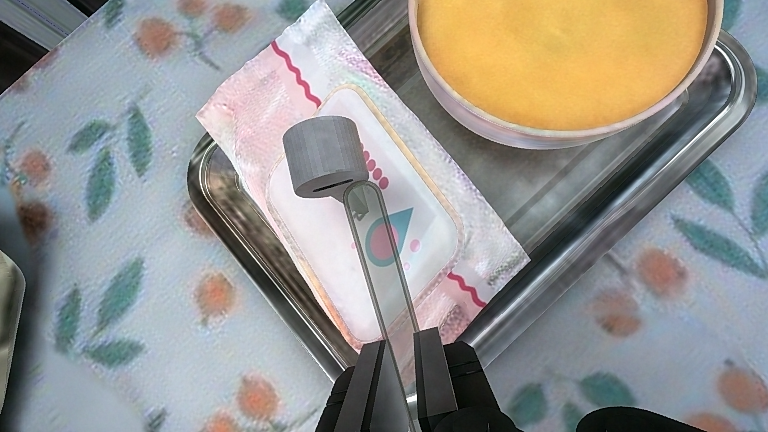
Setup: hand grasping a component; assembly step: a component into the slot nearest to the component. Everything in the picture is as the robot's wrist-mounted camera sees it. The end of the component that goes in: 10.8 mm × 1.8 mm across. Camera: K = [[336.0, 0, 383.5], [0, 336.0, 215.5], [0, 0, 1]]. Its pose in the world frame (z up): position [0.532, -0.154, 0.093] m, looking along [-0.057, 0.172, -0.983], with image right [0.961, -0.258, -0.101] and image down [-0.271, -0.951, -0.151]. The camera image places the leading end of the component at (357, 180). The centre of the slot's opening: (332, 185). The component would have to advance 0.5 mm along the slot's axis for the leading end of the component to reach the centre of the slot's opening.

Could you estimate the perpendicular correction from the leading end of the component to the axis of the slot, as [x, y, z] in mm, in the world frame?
[-6.8, 0.0, 0.4]
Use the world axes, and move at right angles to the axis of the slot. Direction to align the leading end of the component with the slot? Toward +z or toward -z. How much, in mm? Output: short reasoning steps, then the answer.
Move to the right ≈ -6.8 mm, along [0.99, 0.00, -0.15]
Move away from the viewer ≈ 0.6 mm, along [-0.15, 0.00, -0.99]
z: -6.8 × -0.15 + 0.6 × -0.99 = 0.4 mm
So: 0.4 mm +z
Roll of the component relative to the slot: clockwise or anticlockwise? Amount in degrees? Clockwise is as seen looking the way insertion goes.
15° clockwise
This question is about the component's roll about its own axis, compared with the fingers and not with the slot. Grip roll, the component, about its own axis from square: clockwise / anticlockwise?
clockwise
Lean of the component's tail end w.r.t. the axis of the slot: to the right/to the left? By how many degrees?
1° right
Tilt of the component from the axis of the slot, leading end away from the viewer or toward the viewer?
toward
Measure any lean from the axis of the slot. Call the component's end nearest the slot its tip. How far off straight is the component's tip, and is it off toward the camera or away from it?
10°, toward the camera
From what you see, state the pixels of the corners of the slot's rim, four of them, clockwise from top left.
(311, 190), (352, 178), (354, 180), (314, 192)
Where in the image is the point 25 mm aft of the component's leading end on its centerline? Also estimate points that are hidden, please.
(382, 270)
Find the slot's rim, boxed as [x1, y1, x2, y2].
[311, 178, 354, 192]
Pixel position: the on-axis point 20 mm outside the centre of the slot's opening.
(350, 258)
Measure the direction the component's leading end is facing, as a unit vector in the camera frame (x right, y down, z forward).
[-0.27, -0.96, -0.01]
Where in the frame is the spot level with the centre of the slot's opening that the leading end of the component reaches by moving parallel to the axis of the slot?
(357, 179)
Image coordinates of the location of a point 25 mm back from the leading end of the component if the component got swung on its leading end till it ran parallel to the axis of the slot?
(381, 272)
